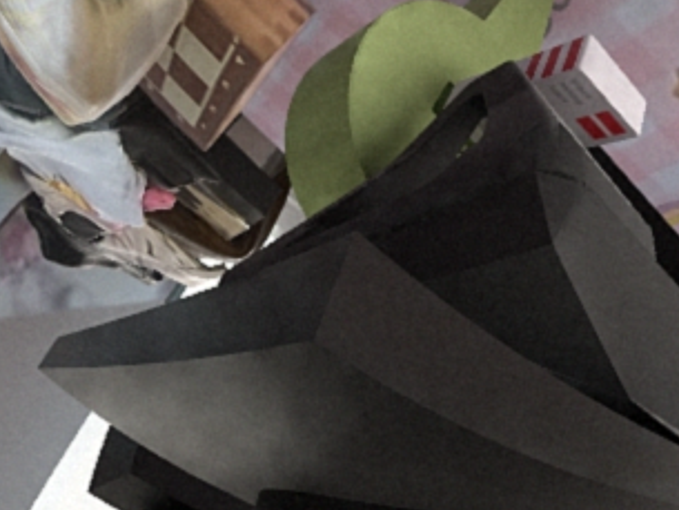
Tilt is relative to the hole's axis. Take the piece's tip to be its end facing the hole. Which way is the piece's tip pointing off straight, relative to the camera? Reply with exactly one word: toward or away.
away

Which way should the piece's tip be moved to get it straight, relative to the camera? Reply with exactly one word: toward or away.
toward

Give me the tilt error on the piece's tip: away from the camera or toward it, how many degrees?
Away from the camera, 6°

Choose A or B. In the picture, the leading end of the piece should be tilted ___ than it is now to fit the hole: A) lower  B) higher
A

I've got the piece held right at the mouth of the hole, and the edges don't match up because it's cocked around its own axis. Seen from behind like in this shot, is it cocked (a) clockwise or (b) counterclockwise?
b

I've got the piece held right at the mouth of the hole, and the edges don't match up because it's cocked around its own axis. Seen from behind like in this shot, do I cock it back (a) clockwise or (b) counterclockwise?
a

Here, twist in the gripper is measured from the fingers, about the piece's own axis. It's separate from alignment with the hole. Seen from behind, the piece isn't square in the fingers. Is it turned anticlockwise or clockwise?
anticlockwise

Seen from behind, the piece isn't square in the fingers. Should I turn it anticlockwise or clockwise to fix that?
clockwise
